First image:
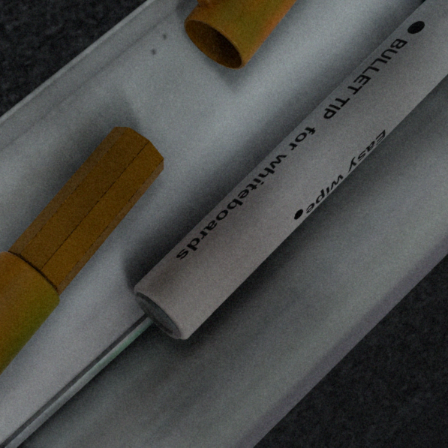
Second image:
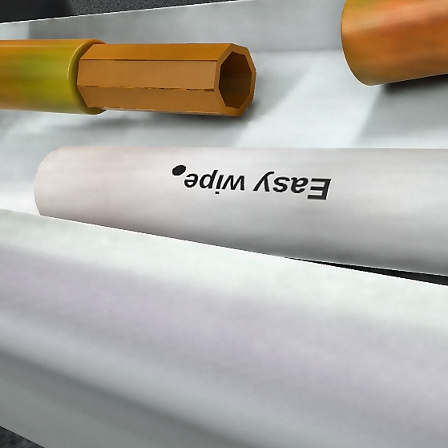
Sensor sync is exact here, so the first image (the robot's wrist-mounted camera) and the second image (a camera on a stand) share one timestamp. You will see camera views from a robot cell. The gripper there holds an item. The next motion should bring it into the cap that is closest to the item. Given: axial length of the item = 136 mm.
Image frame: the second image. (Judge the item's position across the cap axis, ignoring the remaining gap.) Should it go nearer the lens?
No
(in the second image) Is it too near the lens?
Yes
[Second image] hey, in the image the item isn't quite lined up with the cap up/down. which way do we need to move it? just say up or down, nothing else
up
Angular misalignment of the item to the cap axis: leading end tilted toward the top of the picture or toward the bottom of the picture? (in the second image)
Down
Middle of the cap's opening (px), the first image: [213, 44]
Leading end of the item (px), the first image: [139, 148]
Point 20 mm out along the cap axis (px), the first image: [154, 114]
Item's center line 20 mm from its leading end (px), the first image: [81, 217]
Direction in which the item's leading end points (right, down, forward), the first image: [0.63, -0.72, 0.29]
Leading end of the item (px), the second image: [235, 80]
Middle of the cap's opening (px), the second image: [365, 37]
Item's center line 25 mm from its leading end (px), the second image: [136, 78]
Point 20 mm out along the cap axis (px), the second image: [269, 55]
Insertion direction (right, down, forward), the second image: [0.73, 0.02, -0.68]
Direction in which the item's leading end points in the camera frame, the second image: [0.75, 0.17, -0.64]
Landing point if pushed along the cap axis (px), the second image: [362, 58]
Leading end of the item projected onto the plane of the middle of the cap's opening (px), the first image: [217, 54]
